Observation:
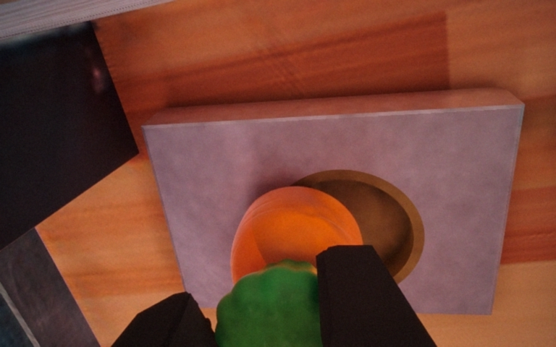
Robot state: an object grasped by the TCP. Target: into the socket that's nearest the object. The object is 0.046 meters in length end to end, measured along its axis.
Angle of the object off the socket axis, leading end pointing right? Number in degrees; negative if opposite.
-1
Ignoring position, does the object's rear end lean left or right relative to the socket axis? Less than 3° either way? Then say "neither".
neither
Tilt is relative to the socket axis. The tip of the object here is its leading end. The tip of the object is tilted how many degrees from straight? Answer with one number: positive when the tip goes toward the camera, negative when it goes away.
-9°
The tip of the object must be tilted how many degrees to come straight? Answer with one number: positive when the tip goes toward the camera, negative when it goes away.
+9°
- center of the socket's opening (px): (342, 239)
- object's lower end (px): (298, 243)
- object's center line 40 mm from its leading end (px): (284, 333)
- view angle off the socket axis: 35°
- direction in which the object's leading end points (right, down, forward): [0.12, -0.31, 0.94]
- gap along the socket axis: 5.7 mm
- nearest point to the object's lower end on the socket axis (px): (342, 250)
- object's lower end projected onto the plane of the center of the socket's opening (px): (300, 233)
